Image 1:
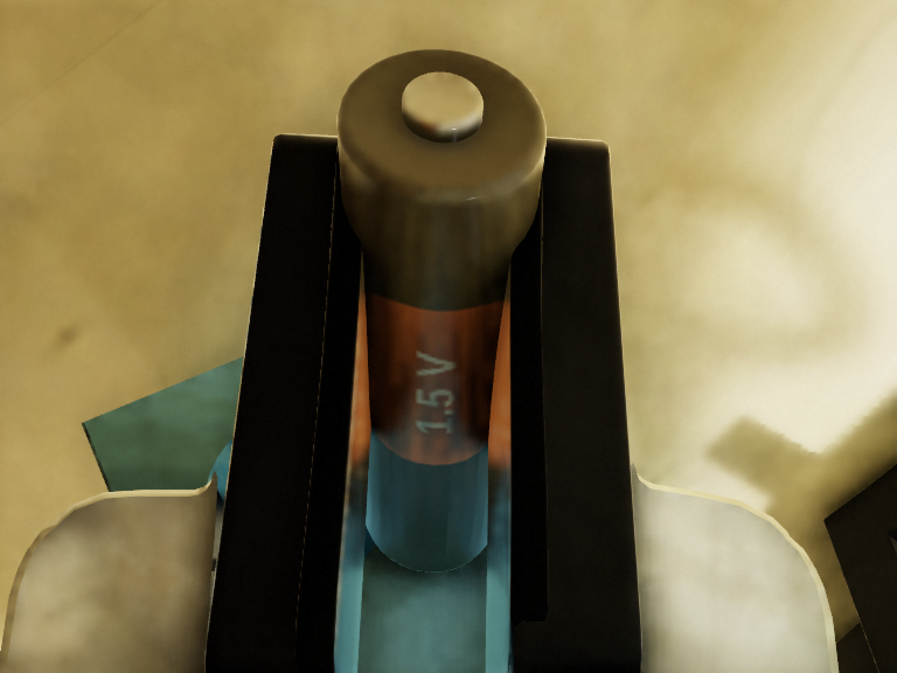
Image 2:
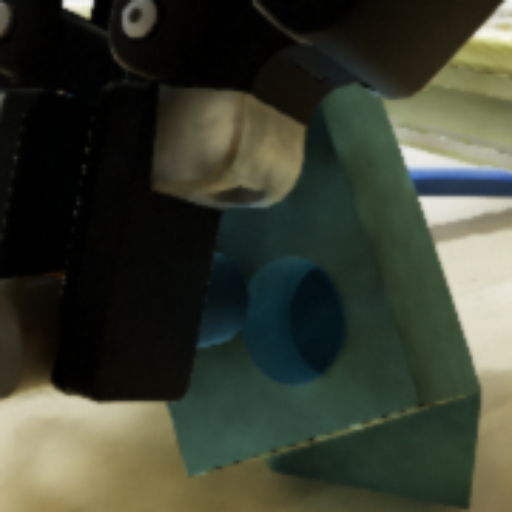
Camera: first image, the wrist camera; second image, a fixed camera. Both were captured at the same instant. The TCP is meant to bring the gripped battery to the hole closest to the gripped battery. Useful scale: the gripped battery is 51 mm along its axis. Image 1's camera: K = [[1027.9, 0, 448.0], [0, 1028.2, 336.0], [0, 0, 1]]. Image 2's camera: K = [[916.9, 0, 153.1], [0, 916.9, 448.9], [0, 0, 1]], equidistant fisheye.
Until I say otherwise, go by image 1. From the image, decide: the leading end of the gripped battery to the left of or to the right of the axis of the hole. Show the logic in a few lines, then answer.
Leading end at (429, 511), hole at (297, 495)
Gap along the axis ≈ 0.5 mm
Pushed straight in, it lands at (429, 513)
Its miss has a component of 130.8 px to the right
Scale that way ≈ 10.0 px/mm
Offset = 130.8 / 10.0 = 13.1 mm
Answer: right

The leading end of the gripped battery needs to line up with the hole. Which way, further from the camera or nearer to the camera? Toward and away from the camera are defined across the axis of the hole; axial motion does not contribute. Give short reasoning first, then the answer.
Image 1: leading end at (429, 511), hole at (297, 495)
Image 2: leading end at (218, 297), hole at (290, 321)
Let g be the gap along the axis, d the offset away from image 1's camera, and s the offset to the right in image 1
s ≈ 13.1 mm
In image 1 it looks -4.1 mm out along the axis: 0.43 g + 0.89 d - 0.13 s = -4.1
In image 2 it looks -4.2 mm across the axis (down is positive): 0.99 d - 0.1 s = -4.2
Solving: g = 0.5 mm, d = -2.9 mm
Answer: further

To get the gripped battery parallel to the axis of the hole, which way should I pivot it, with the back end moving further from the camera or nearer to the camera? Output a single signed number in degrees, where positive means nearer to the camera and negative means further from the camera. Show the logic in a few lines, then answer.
Leading end at (429, 511)
50 mm back along its center line: (462, 124)
If it were straight, that would be at (455, 163)
The difference has a component of 40.9 px further from the camera
At about 12.19 px/mm, that's 40.9 / 12.19 = 3.4 mm
Its back end leans asin(3.4 / 50) = 4° that way, so its leading end points nearer to the camera
Answer: +4
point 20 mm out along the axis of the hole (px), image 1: (279, 395)
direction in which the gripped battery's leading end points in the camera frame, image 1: [-0.05, 0.61, 0.79]
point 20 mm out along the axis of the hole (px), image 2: (216, 323)
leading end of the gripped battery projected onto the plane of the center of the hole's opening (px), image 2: (220, 297)

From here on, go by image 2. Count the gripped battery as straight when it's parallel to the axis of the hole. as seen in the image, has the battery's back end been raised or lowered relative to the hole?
it's been lowered.

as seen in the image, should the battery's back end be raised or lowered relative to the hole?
it should be raised.

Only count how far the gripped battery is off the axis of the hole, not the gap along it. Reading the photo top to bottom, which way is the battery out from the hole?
Toward the top

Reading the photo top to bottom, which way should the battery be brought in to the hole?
Toward the bottom
